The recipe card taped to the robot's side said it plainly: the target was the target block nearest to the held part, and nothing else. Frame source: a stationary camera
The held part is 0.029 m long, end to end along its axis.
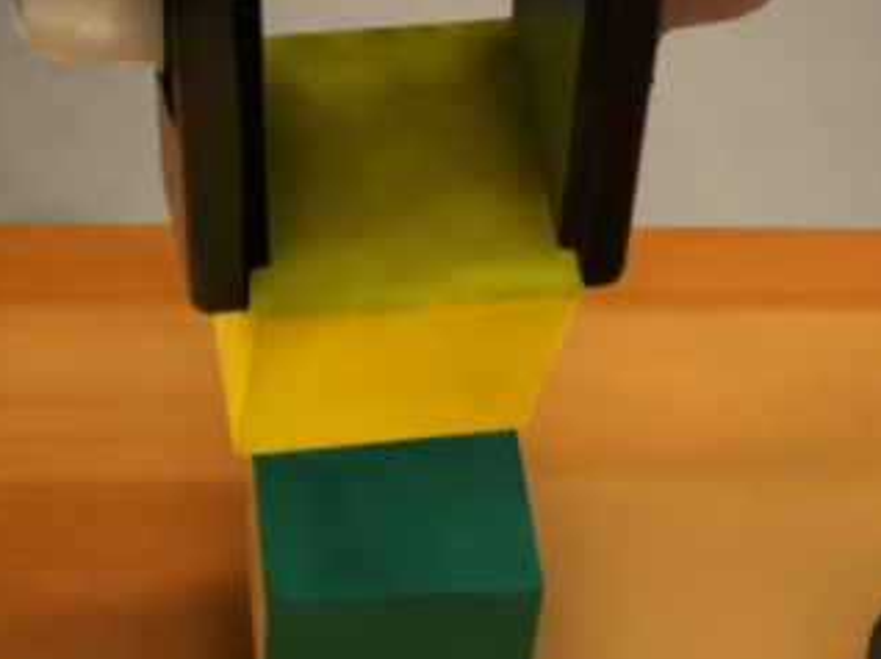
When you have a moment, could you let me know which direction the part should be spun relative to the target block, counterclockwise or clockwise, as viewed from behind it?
Clockwise

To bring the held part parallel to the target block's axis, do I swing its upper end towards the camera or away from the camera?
away

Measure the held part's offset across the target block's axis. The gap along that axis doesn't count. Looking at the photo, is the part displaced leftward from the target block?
Yes

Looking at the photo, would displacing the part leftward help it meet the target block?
No

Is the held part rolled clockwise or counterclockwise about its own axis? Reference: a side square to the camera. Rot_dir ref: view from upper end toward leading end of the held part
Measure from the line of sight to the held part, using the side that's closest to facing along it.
counterclockwise

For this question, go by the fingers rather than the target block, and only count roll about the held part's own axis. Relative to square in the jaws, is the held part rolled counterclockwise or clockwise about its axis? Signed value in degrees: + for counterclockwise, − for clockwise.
0.4

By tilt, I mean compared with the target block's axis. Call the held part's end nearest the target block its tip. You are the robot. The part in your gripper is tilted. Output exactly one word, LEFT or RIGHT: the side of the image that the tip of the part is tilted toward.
LEFT

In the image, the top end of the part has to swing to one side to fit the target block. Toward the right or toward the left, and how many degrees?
Toward the left, 5.6°

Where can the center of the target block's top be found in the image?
(392, 488)

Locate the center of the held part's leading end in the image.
(357, 313)

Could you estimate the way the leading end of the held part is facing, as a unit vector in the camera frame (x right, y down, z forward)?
[-0.09, 0.39, 0.91]

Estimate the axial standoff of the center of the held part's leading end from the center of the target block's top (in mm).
26.0

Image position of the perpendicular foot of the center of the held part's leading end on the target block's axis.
(404, 318)

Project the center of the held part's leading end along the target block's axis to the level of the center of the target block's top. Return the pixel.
(349, 482)
